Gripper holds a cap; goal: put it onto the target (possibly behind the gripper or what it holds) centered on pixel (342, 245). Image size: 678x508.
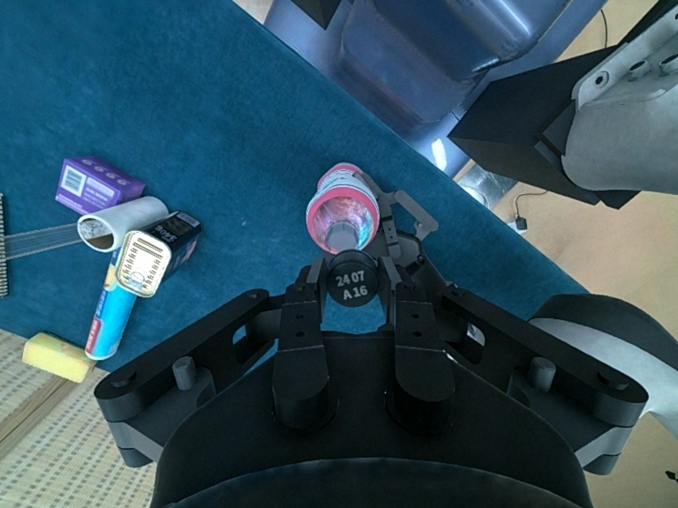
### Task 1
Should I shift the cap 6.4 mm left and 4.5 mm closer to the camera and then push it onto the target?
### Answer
Not yet. Tilt the cap's rear end 7° farther from the camera, pivoting on its leading end. Then make that move, and guide it straight on.
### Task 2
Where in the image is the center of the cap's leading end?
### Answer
(352, 272)
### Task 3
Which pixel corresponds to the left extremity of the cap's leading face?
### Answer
(327, 272)
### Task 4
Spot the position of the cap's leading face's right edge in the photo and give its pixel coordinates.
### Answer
(377, 271)
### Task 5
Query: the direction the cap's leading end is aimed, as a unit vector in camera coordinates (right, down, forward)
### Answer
[0.03, -0.34, 0.94]
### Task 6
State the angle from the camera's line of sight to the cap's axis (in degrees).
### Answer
24°
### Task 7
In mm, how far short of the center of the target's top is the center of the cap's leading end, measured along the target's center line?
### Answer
30.0 mm
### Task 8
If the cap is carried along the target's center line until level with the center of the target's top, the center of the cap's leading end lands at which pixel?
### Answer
(350, 251)
